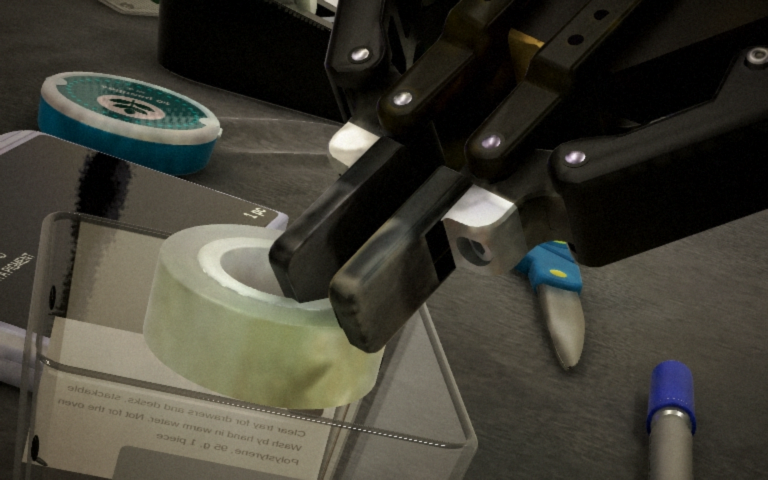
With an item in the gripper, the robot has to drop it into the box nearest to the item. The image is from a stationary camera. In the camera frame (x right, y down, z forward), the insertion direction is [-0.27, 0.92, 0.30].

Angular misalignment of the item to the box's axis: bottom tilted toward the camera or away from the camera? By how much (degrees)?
Away, 3 degrees

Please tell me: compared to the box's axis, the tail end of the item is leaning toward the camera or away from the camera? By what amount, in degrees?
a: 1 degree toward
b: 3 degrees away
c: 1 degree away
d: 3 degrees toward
d

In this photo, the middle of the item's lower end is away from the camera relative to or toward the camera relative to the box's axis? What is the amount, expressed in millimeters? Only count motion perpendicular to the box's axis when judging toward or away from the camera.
Toward, 25.0 mm

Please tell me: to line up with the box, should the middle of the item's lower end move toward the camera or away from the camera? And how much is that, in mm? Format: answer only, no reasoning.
Away, 25.0 mm

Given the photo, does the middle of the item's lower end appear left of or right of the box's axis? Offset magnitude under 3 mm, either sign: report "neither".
Right

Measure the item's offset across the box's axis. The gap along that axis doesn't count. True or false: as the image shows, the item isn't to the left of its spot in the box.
True

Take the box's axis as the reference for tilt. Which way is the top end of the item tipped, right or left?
It's tipped left.

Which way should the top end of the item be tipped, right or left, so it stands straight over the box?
It should be tipped right.

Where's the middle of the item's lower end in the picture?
(260, 352)

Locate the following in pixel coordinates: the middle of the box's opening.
(248, 318)

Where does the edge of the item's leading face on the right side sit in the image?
(376, 380)

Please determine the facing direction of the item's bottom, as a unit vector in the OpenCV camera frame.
[-0.24, 0.91, 0.34]

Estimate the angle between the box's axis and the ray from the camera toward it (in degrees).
69 degrees

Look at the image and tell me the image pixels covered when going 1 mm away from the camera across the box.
1.5

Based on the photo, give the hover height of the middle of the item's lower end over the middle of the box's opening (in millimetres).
2.5 mm

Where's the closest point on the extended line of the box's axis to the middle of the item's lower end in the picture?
(250, 308)

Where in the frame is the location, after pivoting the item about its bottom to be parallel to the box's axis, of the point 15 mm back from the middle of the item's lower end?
(277, 291)

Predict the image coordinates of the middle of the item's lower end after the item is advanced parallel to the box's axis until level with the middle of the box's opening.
(257, 362)
